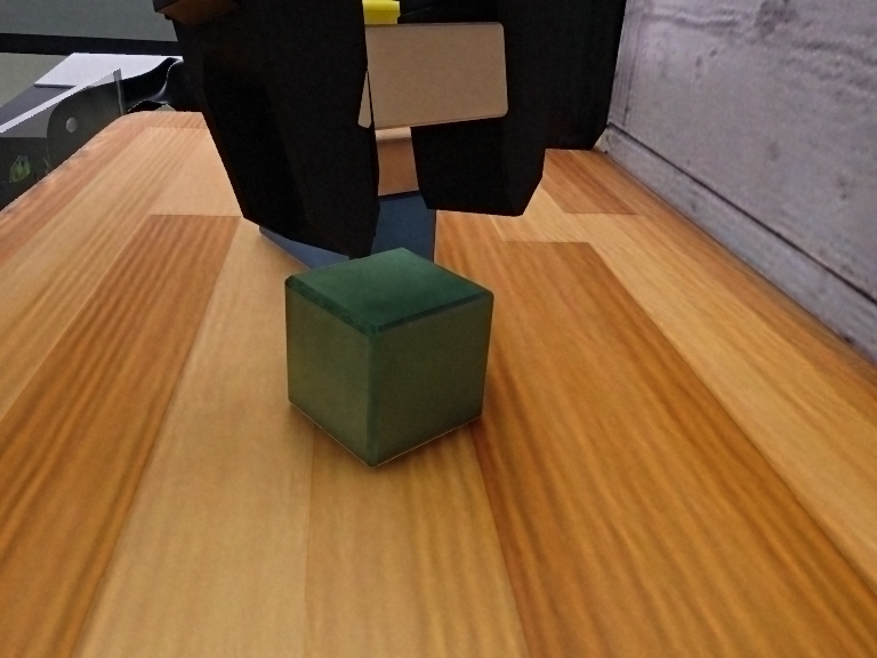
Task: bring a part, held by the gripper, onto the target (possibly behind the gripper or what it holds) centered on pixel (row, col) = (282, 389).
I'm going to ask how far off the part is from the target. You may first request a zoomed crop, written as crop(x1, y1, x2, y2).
crop(240, 0, 680, 440)
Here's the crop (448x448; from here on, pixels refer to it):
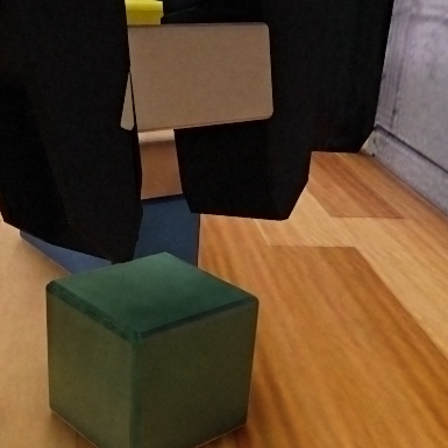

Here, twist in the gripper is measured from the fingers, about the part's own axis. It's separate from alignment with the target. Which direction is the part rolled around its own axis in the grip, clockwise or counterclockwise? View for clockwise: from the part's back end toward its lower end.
clockwise

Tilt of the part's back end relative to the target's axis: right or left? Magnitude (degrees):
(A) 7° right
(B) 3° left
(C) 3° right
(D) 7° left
D

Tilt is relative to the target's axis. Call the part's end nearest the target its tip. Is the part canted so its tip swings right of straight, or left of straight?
Right

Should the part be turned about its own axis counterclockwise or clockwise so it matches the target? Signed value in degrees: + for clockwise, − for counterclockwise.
-6

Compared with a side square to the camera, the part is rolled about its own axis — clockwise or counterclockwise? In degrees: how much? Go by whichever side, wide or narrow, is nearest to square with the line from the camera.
32° counterclockwise

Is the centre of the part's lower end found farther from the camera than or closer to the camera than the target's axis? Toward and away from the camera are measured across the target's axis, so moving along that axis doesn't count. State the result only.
closer

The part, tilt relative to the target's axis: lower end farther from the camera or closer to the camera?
closer

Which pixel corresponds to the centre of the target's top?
(152, 288)

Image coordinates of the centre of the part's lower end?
(150, 127)

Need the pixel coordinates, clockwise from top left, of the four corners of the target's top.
(42, 279), (165, 249), (263, 296), (136, 338)

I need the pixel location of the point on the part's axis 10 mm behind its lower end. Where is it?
(144, 63)

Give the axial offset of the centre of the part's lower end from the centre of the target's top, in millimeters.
30.5

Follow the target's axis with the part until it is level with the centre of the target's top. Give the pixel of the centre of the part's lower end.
(145, 293)

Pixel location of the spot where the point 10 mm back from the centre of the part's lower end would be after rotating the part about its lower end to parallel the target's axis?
(151, 64)
